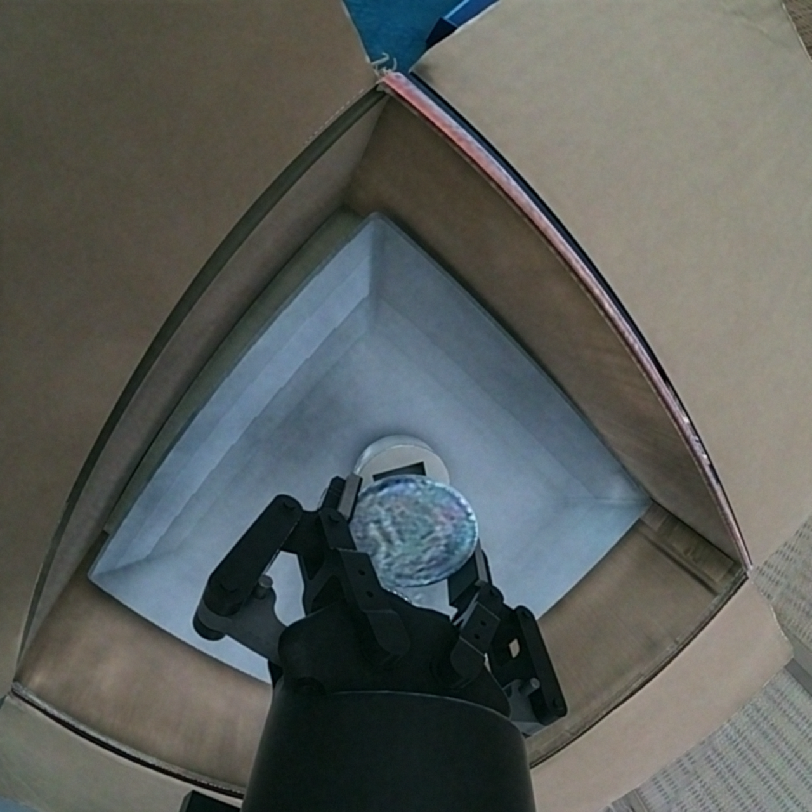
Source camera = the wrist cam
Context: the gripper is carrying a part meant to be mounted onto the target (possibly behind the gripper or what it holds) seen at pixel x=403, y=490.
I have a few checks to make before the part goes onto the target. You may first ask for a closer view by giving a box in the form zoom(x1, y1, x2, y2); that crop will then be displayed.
zoom(200, 310, 480, 590)
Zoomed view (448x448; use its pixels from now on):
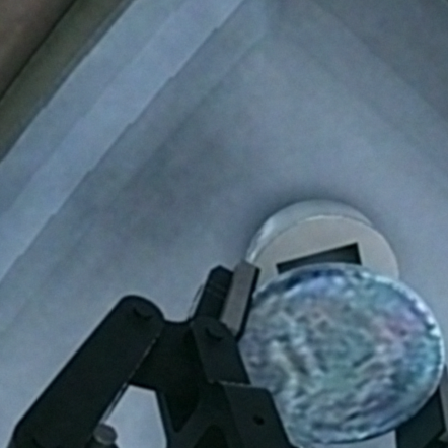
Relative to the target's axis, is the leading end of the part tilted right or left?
Right
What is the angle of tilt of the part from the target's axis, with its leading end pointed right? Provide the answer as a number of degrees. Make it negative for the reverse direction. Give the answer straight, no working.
12
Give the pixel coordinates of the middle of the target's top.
(325, 288)
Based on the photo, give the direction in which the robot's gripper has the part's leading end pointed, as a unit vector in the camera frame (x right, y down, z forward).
[0.01, -0.31, 0.95]
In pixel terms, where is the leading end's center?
(334, 356)
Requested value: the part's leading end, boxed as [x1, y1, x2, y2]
[227, 262, 442, 435]
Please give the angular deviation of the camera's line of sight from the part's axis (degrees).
36°
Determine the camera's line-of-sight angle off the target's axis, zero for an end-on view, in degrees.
31°
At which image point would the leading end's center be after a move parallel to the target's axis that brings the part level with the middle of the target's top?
(302, 272)
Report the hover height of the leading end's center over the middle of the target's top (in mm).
57 mm
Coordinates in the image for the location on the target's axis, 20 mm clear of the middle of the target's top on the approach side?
(336, 315)
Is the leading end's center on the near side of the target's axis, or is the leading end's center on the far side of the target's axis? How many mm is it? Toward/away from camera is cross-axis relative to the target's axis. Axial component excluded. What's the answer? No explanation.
Near side, 10 mm
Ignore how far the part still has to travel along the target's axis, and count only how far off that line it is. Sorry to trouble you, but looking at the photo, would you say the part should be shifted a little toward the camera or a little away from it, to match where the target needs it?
away
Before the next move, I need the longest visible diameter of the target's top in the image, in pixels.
158 px
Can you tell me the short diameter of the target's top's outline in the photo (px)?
136 px
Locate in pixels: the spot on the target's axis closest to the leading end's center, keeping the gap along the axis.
(361, 374)
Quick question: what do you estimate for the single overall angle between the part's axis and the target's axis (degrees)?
12°
